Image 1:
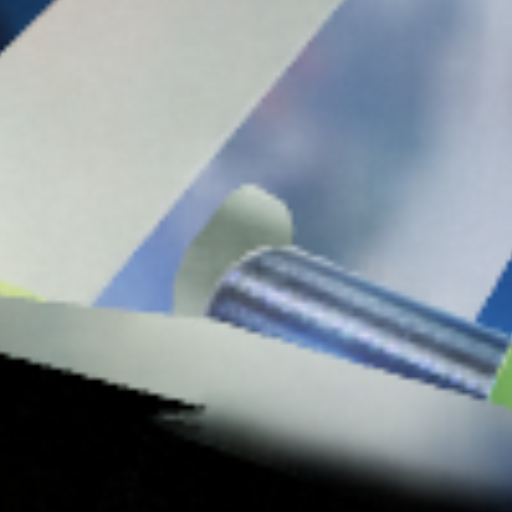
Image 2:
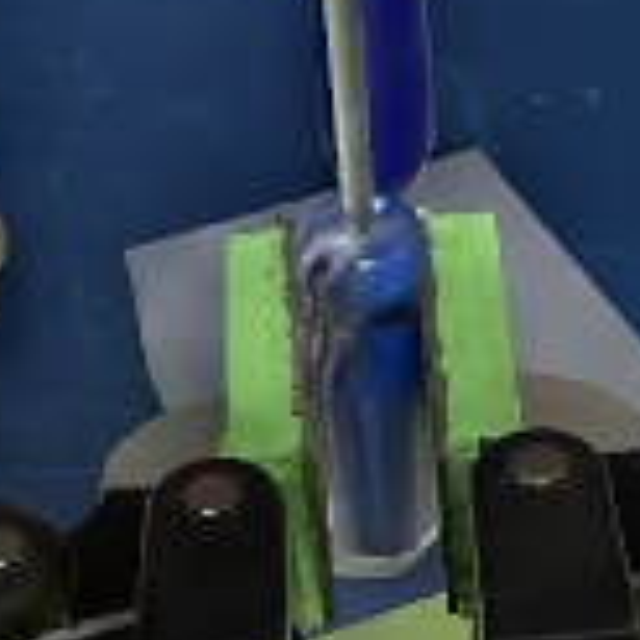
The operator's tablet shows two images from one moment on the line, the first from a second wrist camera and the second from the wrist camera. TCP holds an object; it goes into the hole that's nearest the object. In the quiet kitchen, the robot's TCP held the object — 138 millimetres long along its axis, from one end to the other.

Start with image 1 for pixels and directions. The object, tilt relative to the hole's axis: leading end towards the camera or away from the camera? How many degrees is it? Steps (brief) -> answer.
Leading end at [242, 315]
10 mm back along its center line: [327, 356]
If it were straight, that would be at [336, 349]
The difference has a component of 5.9 px towards the camera
At about 4.99 px/mm, that's 5.9 / 4.99 = 1.2 mm
Its tail end leans asin(1.2 / 10) = 7° that way, so its leading end points away from the camera
Answer: 7° away
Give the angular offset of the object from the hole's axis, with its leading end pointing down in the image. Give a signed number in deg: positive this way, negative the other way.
-5
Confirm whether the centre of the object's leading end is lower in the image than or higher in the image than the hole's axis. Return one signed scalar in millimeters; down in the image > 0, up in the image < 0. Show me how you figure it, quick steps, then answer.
Leading end at [242, 315], hole at [234, 288]
Gap along the axis ≈ 1.4 mm
Pushed straight in, it lands at [230, 311]
Its miss has a component of 22.5 px down in the image
Scale that way ≈ 10.96 px/mm
Offset = 22.5 / 10.96 = 2.1 mm
Answer: +2.1
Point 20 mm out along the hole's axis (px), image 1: [430, 356]
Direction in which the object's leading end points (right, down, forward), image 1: [-0.72, -0.24, 0.66]
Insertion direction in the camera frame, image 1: [-0.81, -0.21, 0.55]
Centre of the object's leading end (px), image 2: [382, 520]
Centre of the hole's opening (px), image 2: [367, 523]
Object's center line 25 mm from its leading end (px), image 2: [374, 417]
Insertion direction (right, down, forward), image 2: [0.06, 0.87, 0.48]
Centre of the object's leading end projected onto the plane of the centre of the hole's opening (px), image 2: [382, 526]
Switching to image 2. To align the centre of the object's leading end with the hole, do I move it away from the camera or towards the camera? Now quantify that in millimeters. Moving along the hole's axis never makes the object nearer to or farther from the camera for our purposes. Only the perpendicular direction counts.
0.8 mm away
